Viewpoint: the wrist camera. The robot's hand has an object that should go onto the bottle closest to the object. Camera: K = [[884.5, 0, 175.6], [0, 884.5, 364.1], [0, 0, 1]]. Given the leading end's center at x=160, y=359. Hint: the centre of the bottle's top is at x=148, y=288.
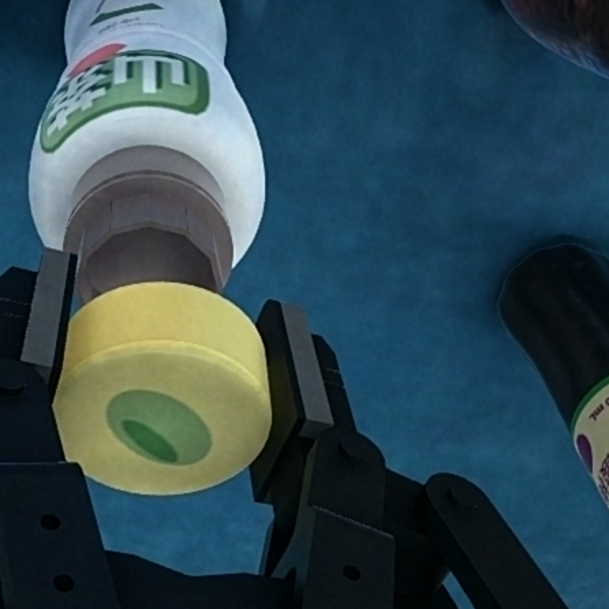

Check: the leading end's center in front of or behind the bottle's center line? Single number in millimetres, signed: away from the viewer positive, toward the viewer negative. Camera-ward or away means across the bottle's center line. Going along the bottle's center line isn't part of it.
-6.1
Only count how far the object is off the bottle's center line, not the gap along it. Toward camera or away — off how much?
6.1 mm toward the camera.
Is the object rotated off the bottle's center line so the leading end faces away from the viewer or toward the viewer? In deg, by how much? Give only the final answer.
toward, 8°
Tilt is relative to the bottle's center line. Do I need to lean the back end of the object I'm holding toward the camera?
Yes.
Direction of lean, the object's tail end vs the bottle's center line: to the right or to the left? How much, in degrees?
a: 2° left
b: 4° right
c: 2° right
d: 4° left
a
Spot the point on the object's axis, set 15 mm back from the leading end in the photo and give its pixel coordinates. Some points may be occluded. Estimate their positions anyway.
x=159, y=417
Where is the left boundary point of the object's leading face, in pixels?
x=56, y=359
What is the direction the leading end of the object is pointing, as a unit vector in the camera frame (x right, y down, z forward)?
[0.00, -0.69, 0.72]
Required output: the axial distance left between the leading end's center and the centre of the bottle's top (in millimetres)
36.7 mm
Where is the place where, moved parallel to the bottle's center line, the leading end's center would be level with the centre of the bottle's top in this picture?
x=157, y=265
